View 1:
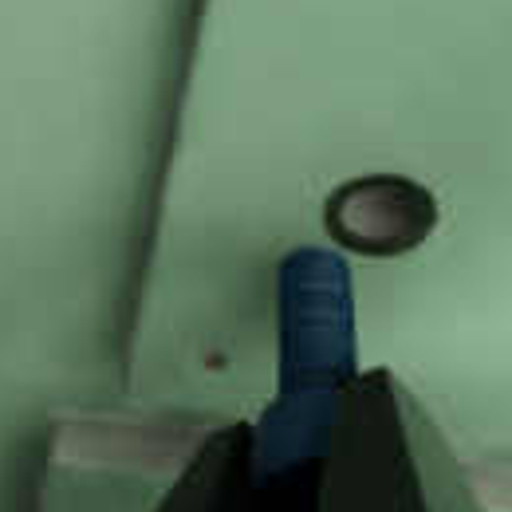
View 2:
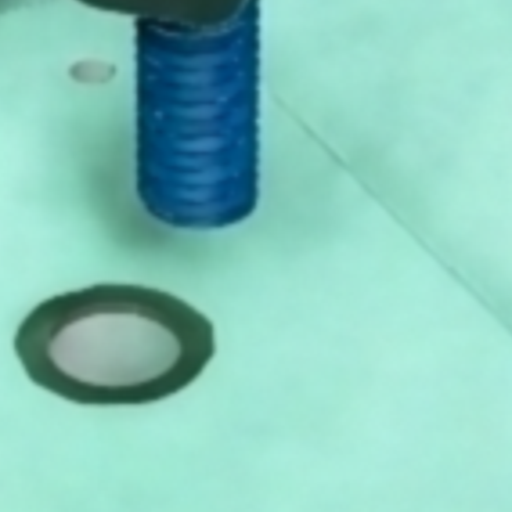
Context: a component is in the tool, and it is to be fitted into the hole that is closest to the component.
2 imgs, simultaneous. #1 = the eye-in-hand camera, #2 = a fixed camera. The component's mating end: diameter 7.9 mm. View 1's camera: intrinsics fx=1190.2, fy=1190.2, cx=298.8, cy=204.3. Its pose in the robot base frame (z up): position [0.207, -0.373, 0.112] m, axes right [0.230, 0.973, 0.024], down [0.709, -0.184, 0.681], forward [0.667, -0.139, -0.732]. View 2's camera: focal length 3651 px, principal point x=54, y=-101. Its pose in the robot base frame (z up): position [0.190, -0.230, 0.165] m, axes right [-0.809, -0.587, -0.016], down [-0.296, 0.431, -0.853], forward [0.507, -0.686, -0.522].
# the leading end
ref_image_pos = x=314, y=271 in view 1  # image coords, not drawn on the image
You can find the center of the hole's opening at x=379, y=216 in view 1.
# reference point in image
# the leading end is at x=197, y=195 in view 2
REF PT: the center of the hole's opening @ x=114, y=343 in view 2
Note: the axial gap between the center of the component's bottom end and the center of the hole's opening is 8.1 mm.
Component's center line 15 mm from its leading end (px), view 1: x=318, y=383
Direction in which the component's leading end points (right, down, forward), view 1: [-0.02, -0.69, 0.72]
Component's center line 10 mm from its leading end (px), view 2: x=197, y=67
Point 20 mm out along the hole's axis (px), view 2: x=112, y=91
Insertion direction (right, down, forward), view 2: [0.02, 0.85, 0.52]
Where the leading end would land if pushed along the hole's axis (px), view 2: x=196, y=293
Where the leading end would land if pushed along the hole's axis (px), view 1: x=312, y=219

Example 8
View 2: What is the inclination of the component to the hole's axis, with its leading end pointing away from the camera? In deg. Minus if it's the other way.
-1

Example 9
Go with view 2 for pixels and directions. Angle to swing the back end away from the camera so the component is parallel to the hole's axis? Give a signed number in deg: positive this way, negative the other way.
-1
